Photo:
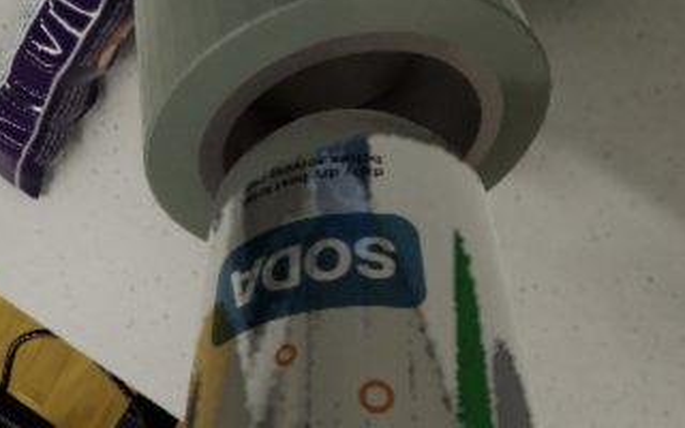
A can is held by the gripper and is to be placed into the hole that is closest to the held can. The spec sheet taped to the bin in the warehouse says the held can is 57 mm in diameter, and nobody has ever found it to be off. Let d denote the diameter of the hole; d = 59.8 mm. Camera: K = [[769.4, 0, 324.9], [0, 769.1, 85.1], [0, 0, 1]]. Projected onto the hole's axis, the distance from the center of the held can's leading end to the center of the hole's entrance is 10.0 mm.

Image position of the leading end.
(348, 186)
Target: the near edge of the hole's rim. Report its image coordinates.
(330, 58)
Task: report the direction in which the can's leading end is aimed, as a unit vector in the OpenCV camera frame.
[-0.01, -0.64, 0.77]
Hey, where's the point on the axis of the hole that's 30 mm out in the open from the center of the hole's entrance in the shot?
(389, 261)
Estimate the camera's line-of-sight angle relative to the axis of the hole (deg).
52.9°
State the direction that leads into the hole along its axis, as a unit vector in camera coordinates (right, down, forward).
[-0.21, -0.71, 0.67]
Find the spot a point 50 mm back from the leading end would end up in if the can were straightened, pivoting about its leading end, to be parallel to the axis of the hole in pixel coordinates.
(413, 416)
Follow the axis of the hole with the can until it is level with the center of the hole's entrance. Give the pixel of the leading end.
(338, 150)
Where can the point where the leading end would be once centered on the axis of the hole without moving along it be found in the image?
(365, 182)
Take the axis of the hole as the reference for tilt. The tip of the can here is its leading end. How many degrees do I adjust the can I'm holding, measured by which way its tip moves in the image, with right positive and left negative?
-9.5°
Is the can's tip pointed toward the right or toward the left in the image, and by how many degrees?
Toward the right, 9.5°
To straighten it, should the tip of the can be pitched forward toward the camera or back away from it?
The tip should be pitched forward toward the camera.
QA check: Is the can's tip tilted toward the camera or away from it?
The tip is tilted 9.3° away from the camera.
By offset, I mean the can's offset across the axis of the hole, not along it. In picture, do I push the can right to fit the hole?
Yes
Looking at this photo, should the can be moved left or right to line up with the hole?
It should be moved right.
